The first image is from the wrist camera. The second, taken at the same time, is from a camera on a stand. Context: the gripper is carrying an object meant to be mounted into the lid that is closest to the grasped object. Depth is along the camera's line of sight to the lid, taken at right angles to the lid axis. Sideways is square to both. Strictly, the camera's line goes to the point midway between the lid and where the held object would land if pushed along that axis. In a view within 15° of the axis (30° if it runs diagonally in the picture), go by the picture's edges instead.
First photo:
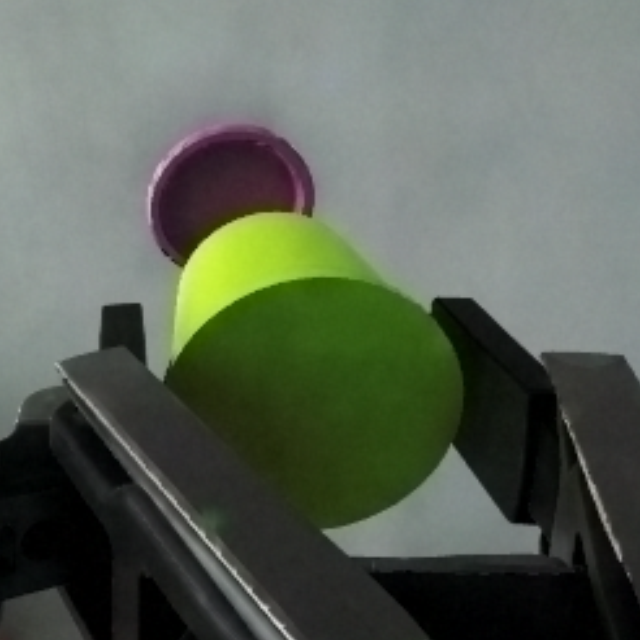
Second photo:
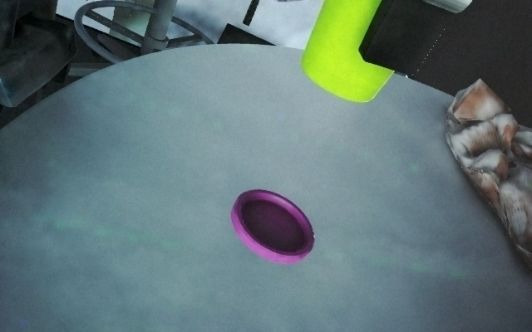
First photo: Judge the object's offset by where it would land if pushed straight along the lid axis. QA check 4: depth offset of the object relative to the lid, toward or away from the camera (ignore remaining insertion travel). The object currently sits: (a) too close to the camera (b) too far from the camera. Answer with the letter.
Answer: a

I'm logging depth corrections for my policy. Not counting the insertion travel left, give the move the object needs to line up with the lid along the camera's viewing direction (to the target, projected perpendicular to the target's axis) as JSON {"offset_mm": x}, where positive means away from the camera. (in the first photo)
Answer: {"offset_mm": 11.5}

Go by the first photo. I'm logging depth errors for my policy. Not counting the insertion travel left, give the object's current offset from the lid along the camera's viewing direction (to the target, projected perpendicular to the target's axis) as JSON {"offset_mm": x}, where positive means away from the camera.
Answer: {"offset_mm": -11.5}
